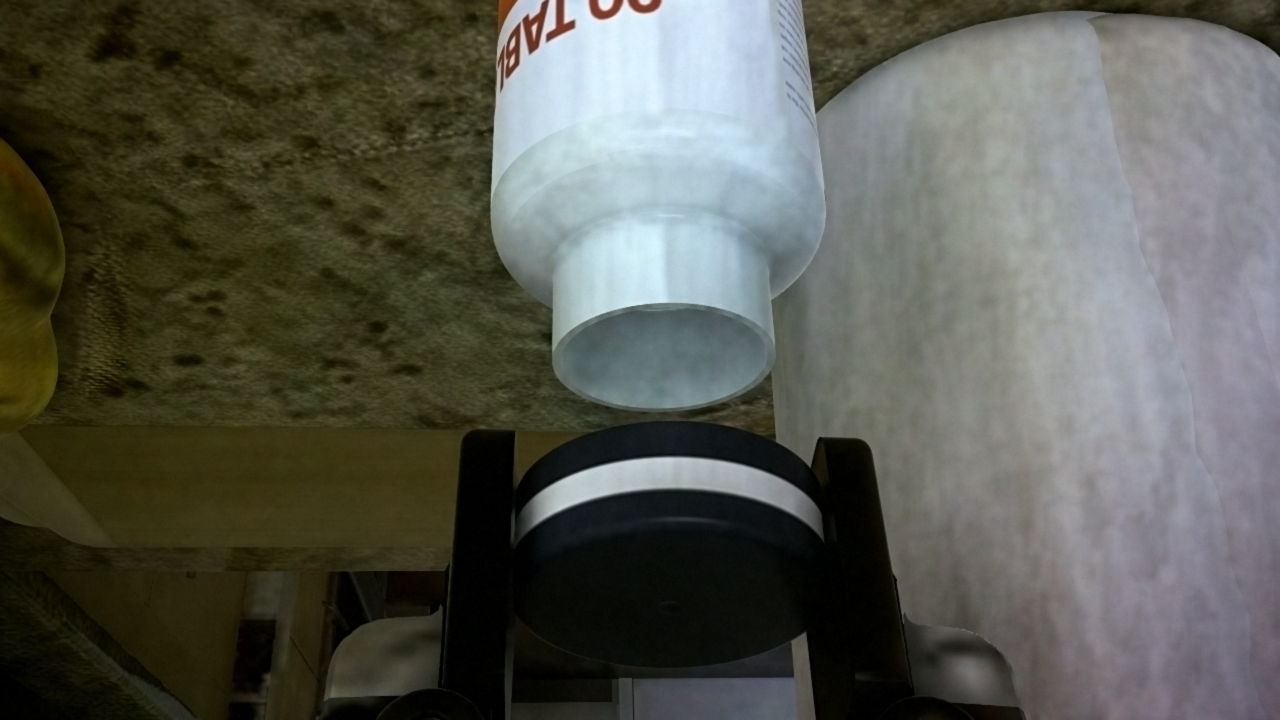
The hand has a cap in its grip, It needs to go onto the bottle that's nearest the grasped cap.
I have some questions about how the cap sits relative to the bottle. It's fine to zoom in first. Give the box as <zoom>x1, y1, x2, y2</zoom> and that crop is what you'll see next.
<zoom>400, 50, 1020, 670</zoom>
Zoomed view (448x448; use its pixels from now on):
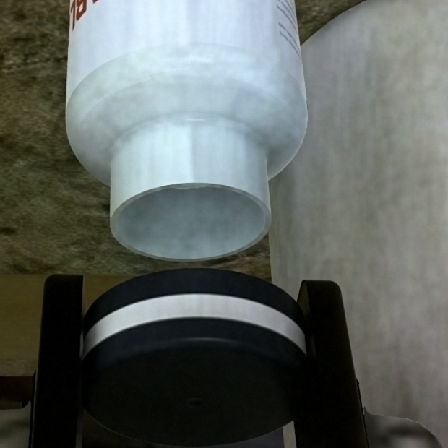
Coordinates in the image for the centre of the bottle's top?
(190, 225)
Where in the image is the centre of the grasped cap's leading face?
(193, 328)
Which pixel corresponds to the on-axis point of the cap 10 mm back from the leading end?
(194, 378)
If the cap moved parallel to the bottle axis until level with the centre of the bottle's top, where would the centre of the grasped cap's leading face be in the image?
(189, 217)
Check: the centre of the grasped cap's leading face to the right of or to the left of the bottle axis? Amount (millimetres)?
0 mm
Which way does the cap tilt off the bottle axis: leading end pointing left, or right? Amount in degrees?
1 degree right
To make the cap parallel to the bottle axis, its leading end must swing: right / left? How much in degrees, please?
1 degree left
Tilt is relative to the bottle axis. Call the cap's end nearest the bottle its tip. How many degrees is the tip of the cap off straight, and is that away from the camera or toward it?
8°, away from the camera
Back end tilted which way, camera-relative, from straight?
Toward the camera.
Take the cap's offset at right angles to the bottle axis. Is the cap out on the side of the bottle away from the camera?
No
